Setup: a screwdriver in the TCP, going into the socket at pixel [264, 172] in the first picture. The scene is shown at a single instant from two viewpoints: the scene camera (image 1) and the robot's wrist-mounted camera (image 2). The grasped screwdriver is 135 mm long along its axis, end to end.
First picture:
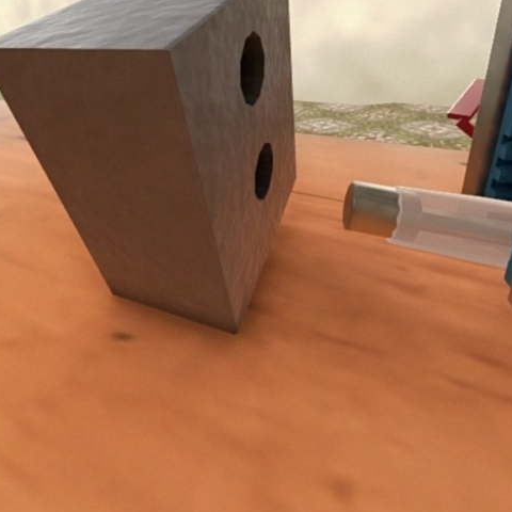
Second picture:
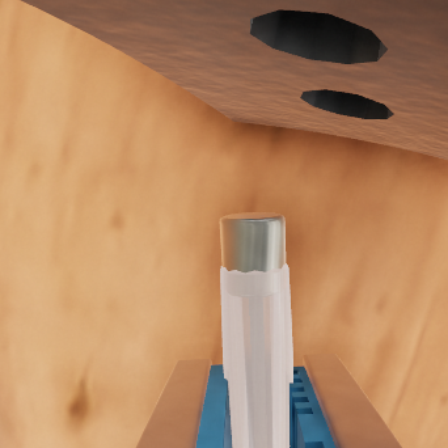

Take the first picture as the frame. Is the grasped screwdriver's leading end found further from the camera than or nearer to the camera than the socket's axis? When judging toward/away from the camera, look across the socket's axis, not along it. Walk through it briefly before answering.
The first picture: leading end at [347, 205], socket at [264, 172]
The second picture: leading end at [251, 215], socket at [346, 105]
Let g be the gap along the axis, d the offset away from the first picture's camera, and s the offset downward in the first picture
s ≈ 4.0 mm
In the first picture it looks 15.1 mm out along the axis: 0.96 g + 0.28 d - 0.01 s = 15.1
In the second picture it looks -9.8 mm across the axis (right is positive): 0.83 d - 0.56 s = -9.8
Solving: g = 18.4 mm, d = -9.1 mm
Answer: Nearer
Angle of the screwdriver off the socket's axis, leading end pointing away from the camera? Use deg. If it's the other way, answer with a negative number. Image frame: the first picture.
-15
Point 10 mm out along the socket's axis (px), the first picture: [310, 178]
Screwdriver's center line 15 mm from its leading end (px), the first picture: [438, 221]
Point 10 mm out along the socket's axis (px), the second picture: [334, 171]
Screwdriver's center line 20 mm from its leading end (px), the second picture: [257, 348]
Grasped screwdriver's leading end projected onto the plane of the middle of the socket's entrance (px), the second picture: [275, 89]
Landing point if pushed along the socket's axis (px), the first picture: [248, 189]
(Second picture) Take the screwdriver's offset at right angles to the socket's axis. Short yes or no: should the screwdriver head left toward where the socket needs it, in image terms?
No
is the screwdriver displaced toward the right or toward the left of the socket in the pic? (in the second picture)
toward the left
